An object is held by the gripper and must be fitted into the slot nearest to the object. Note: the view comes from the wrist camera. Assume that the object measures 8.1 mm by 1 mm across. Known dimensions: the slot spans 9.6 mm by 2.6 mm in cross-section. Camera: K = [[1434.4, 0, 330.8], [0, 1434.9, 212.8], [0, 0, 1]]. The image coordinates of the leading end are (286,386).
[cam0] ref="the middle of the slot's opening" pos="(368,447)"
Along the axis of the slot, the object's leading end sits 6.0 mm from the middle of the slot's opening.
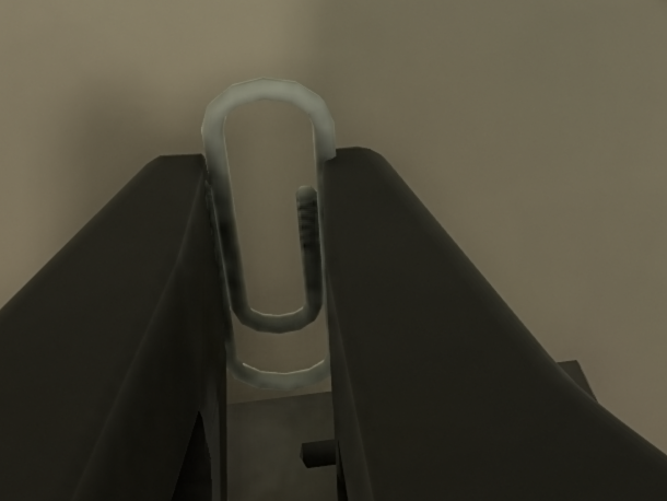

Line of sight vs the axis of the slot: 48°
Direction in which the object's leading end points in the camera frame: [0.04, 0.62, 0.79]
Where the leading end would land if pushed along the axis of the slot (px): (290,455)
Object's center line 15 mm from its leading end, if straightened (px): (273,194)
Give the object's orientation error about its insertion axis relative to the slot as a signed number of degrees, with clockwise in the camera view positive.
7°
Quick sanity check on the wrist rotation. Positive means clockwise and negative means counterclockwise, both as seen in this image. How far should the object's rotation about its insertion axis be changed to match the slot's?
-7°
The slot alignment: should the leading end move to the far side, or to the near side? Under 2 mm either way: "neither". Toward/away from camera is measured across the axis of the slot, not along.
neither
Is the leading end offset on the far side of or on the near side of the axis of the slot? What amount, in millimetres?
0 mm
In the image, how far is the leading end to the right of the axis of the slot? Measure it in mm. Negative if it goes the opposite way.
-5
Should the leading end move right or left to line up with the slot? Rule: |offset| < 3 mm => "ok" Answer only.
Right
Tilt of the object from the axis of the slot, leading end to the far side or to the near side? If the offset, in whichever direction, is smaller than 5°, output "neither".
Far side
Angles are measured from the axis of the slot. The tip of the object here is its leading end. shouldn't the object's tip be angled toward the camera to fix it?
yes
